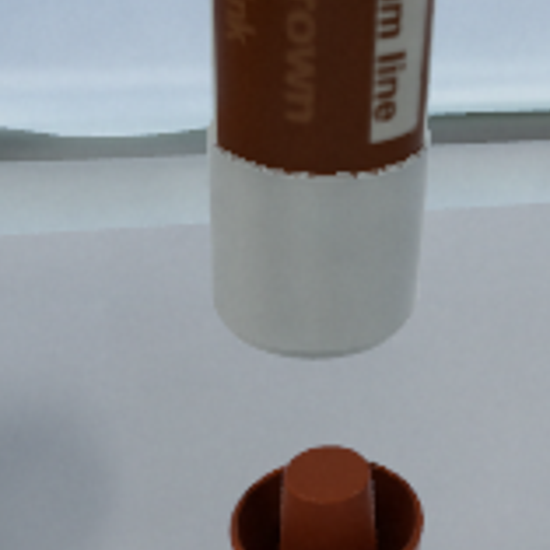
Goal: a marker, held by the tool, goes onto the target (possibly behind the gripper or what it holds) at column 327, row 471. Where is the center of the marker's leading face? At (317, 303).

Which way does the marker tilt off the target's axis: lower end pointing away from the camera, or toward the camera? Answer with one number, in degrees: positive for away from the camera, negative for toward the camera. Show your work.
If it were straight, the marker would be seen about 61° from end-on
It's seen about 56° from end-on
Its top leans 61 - 56 = 5° toward the camera, so its lower end points away from the camera
So: 5

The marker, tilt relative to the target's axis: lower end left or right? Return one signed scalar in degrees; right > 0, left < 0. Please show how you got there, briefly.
Lower end at (317, 303)
20 mm back along its center line: (321, 91)
If it were straight, that would be at (312, 85)
The difference has a component of 8.5 px right
At about 12.75 px/mm, that's 8.5 / 12.75 = 0.7 mm
Its top leans asin(0.7 / 20) = 2° that way, so its lower end points left
So: -2

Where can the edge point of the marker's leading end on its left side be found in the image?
(212, 304)

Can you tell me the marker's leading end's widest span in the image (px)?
204 px

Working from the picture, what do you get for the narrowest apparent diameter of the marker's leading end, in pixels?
113 px

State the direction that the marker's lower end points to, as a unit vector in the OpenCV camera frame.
[-0.10, 0.89, 0.45]

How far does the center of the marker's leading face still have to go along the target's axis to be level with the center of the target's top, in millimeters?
18.5 mm

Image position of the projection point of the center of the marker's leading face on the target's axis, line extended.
(324, 303)

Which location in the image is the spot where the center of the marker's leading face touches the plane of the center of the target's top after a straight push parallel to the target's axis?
(320, 471)
